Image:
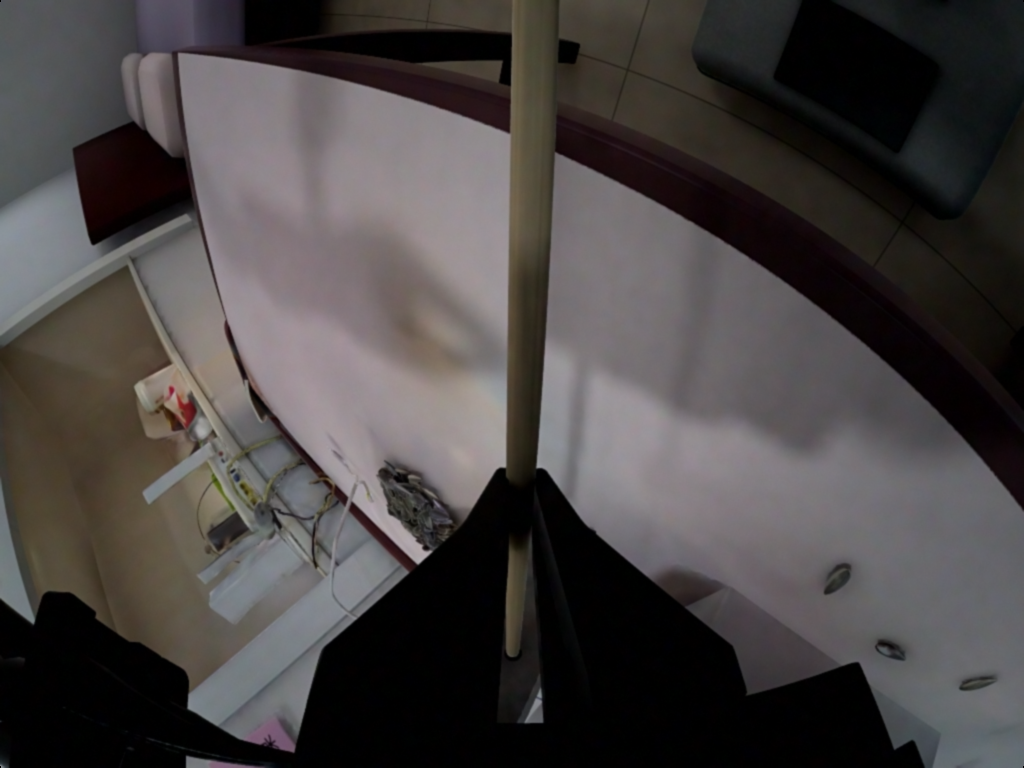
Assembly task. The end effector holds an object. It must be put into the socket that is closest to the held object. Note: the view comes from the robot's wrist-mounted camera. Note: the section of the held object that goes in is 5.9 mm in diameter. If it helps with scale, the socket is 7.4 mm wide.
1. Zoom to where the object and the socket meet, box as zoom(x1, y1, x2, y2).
zoom(470, 600, 570, 700)
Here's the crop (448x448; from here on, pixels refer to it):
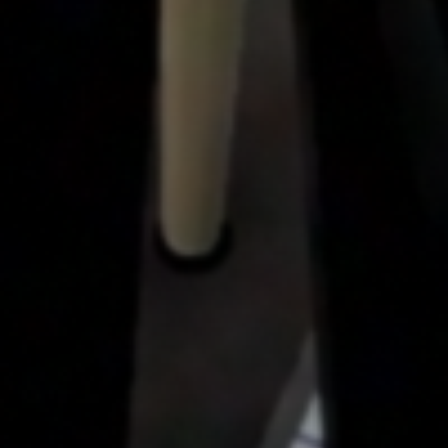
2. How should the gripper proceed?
Swing the object's tail end 5° to the left and 4° nearer to the camera, pivoting on its leading end. Move the object 3.2 mm further from the camera. Then push it straight in.
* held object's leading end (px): [191, 234]
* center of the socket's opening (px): [193, 238]
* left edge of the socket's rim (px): [157, 244]
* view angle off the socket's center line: 17°
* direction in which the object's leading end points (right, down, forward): [-0.02, 0.84, 0.55]
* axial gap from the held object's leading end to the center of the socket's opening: 12.1 mm
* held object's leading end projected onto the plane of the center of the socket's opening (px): [197, 265]
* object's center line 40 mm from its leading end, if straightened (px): [164, 99]
